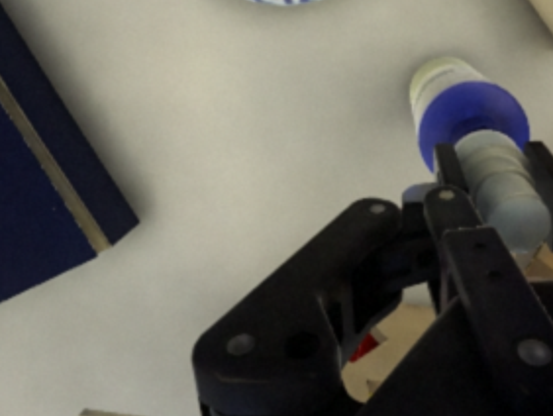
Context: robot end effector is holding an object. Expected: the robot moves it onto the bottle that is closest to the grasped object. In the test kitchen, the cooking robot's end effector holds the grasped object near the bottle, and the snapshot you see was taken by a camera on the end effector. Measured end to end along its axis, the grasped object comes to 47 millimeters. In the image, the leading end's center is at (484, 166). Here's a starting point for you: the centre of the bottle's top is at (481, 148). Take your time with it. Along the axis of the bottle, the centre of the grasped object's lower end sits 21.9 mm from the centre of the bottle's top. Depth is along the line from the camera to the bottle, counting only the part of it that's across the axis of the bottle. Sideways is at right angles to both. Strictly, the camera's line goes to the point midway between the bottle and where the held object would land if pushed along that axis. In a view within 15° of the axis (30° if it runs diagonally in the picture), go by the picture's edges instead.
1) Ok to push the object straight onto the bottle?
No. Shift the object 2.3 mm to the right and 1.5 mm away from the viewer. Then push it straight on.
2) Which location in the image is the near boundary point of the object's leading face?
(466, 134)
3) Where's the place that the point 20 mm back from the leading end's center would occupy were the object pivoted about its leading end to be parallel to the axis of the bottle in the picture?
(496, 186)
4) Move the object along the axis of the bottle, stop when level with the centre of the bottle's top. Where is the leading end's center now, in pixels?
(474, 148)
